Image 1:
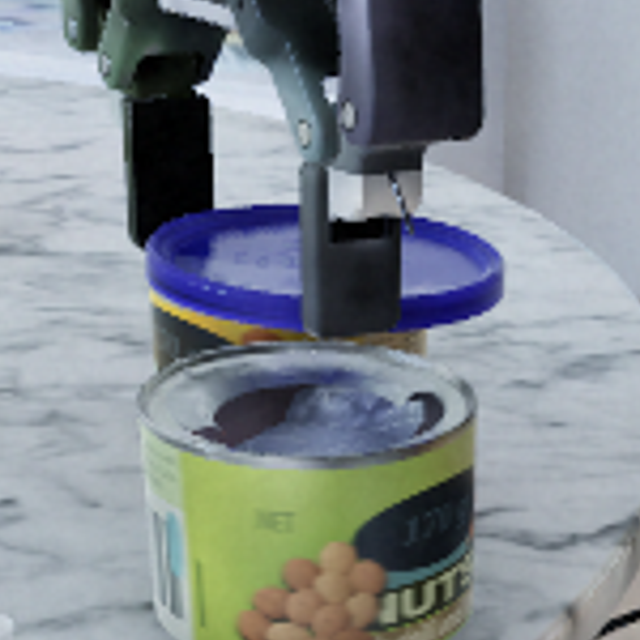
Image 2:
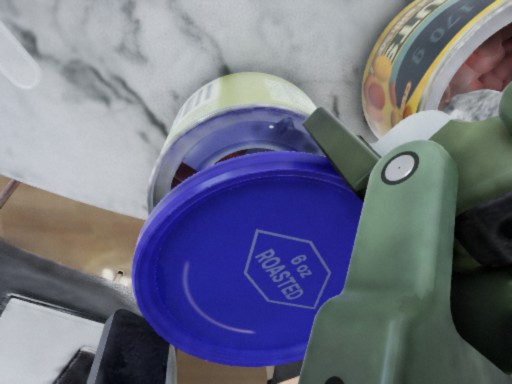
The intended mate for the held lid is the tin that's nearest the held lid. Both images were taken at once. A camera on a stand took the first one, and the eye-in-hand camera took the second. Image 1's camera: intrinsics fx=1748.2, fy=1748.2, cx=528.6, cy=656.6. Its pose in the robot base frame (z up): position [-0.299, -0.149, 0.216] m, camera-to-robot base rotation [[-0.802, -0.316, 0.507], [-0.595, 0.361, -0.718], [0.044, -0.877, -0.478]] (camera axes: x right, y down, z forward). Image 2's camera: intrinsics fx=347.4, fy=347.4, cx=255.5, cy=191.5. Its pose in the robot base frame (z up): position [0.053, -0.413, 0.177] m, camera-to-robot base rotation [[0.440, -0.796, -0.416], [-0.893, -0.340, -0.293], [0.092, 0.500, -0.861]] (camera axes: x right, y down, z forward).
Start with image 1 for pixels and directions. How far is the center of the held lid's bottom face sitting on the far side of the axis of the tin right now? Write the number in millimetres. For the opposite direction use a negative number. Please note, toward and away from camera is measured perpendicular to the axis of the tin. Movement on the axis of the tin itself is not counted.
0

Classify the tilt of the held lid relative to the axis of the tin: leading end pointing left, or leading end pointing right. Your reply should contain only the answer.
Left

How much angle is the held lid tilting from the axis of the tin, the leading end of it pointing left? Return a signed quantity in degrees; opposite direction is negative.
2.0

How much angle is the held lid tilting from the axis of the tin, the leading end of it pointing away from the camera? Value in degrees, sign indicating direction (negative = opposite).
-0.4
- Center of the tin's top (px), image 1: [308, 394]
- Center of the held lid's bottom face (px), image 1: [327, 278]
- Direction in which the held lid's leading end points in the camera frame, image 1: [-0.08, 0.88, 0.47]
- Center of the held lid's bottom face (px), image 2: [270, 269]
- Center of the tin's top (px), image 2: [256, 209]
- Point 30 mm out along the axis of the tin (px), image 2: [265, 260]
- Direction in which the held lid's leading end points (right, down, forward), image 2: [-0.11, -0.53, 0.84]
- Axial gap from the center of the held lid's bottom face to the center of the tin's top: 30 mm
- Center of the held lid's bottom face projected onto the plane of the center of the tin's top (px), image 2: [261, 219]
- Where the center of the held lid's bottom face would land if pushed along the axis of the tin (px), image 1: [328, 393]

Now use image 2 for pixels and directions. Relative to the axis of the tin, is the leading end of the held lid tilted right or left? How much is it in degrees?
Left, 0.7 deg
